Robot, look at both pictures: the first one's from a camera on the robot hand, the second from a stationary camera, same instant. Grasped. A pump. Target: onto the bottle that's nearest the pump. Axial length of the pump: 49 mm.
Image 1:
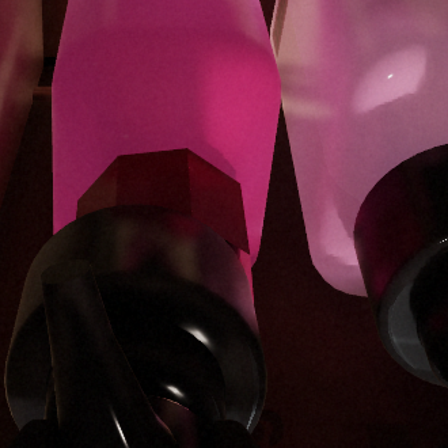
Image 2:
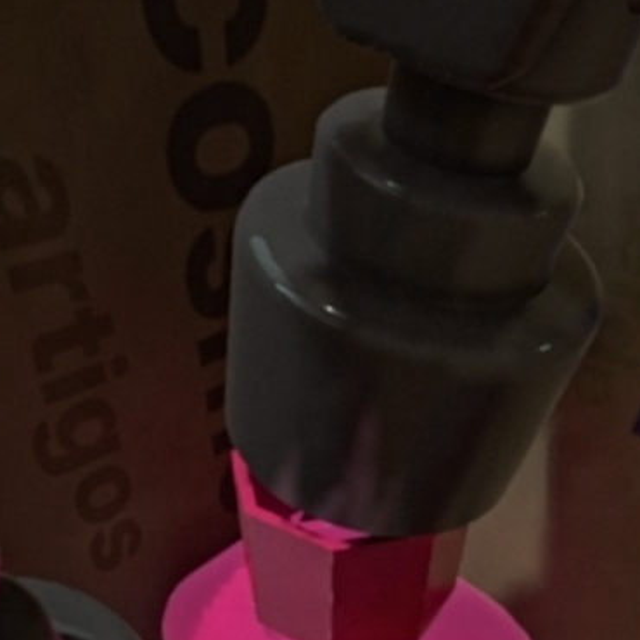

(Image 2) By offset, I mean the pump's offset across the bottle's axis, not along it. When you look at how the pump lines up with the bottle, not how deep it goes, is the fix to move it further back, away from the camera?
No

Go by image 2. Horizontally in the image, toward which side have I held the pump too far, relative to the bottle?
The right.

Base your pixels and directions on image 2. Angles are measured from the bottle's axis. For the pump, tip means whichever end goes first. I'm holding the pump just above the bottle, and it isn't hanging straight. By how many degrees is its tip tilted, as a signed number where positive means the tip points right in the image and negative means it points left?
-10°

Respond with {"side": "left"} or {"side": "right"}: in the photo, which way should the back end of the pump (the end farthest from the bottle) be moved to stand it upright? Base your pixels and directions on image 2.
{"side": "left"}

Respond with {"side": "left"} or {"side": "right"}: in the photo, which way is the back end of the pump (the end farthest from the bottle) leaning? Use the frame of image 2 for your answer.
{"side": "right"}

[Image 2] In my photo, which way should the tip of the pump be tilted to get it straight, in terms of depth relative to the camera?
Toward the camera

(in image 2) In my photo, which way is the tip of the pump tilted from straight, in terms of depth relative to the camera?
Away from the camera
